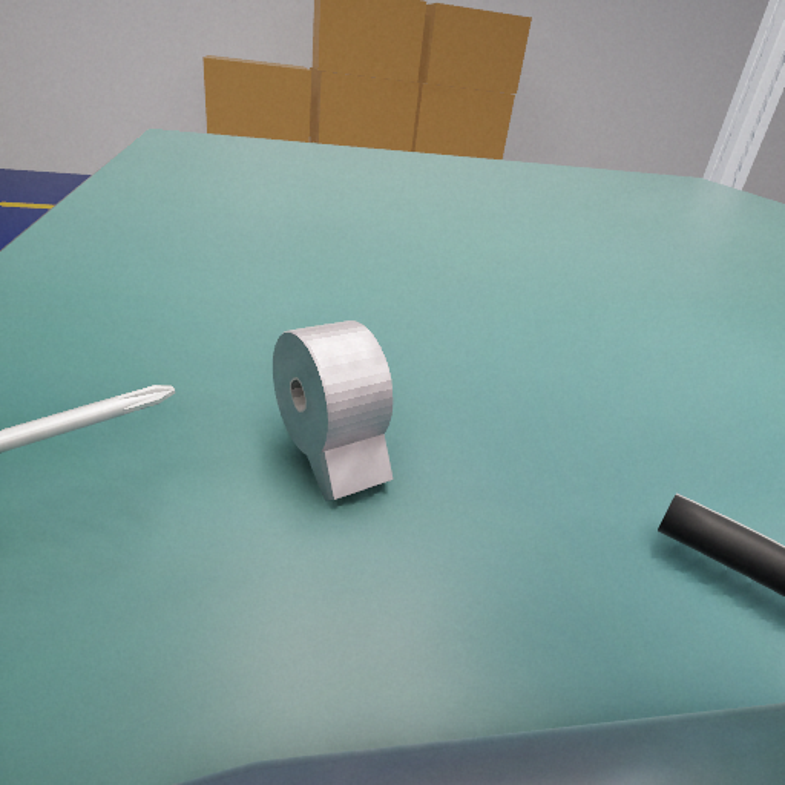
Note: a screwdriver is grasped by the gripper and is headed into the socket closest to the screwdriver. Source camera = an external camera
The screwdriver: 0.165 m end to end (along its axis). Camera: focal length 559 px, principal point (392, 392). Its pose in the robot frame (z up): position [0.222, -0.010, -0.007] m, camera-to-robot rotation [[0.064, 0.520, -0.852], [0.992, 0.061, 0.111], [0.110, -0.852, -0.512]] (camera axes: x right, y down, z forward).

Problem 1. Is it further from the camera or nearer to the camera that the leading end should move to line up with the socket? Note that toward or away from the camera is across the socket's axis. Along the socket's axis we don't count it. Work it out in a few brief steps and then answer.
Leading end at (174, 389), socket at (297, 395)
Gap along the axis ≈ 30.4 mm
Pushed straight in, it lands at (301, 364)
Its miss has a component of 9.7 px nearer to the camera
Scale that way ≈ 1.54 px/mm
Offset = 9.7 / 1.54 = 6.3 mm
Final answer: Further

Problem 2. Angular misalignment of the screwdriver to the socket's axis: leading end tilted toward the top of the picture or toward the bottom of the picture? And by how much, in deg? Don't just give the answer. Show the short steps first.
Leading end at (174, 389)
20 mm back along its center line: (73, 419)
If it were straight, that would be at (70, 410)
The difference has a component of 10.1 px toward the bottom of the picture
At about 4.99 px/mm, that's 10.1 / 4.99 = 2.0 mm
Its rear end leans asin(2.0 / 20) = 6° that way, so its leading end points toward the top of the picture
Final answer: 6 deg up

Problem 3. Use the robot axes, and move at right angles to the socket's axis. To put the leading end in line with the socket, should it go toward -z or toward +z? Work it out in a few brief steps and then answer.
Move toward the bottom of the picture ≈ 7.4 mm, along [0.47, 0.27, -0.84]
Move further from the camera ≈ 6.3 mm, along [-0.73, -0.42, -0.55]
z: 7.4 × -0.84 + 6.3 × -0.55 = -9.7 mm
Final answer: -z

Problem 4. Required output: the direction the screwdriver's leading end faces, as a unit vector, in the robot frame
[-0.50, 0.86, 0.12]

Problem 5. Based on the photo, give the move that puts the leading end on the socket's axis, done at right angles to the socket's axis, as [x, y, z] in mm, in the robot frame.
[-1.1, -0.6, -9.6]
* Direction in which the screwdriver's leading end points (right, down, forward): [0.83, -0.31, 0.46]
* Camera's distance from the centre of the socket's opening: 14.6 cm
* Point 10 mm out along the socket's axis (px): (261, 403)
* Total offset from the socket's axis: 9.7 mm
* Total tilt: 7 deg
